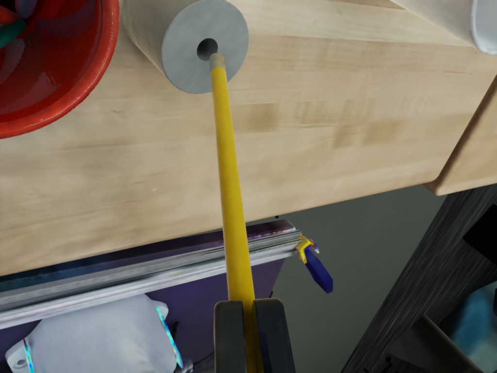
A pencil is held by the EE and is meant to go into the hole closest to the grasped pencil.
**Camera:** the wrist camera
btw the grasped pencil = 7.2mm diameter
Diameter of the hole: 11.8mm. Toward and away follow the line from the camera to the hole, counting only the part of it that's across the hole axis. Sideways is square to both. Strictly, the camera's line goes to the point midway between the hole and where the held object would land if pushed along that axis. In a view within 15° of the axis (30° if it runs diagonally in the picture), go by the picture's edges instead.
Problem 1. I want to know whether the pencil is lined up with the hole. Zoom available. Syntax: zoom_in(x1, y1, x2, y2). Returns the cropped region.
zoom_in(150, 0, 260, 110)
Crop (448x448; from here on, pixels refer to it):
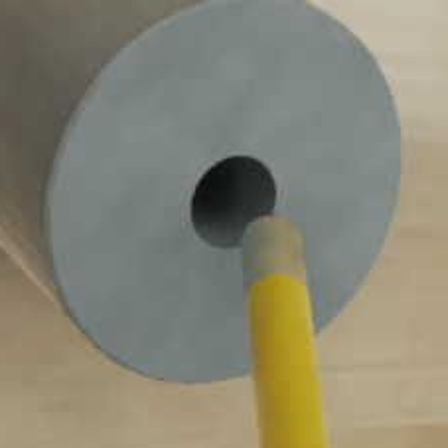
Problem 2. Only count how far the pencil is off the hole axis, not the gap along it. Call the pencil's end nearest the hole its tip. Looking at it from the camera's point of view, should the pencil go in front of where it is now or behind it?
behind
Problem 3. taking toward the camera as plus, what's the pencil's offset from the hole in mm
+2.7 mm
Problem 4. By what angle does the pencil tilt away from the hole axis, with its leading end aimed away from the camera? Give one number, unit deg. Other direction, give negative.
16
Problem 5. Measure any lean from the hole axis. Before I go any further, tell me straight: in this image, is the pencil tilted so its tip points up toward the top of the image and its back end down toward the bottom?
Yes
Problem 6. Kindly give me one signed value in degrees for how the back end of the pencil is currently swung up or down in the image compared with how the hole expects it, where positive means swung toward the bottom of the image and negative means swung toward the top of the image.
+20°
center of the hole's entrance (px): (233, 202)
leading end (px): (270, 234)
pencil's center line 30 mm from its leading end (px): (285, 377)
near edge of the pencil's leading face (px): (252, 216)
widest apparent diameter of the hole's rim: 97 px
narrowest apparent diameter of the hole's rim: 80 px
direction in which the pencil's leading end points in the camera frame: [-0.10, -0.70, 0.70]
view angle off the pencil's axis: 29 deg
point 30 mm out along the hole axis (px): (356, 307)
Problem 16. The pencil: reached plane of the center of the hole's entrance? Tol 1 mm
no
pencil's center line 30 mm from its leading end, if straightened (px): (402, 348)
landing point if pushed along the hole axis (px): (219, 191)
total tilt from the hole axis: 25 deg
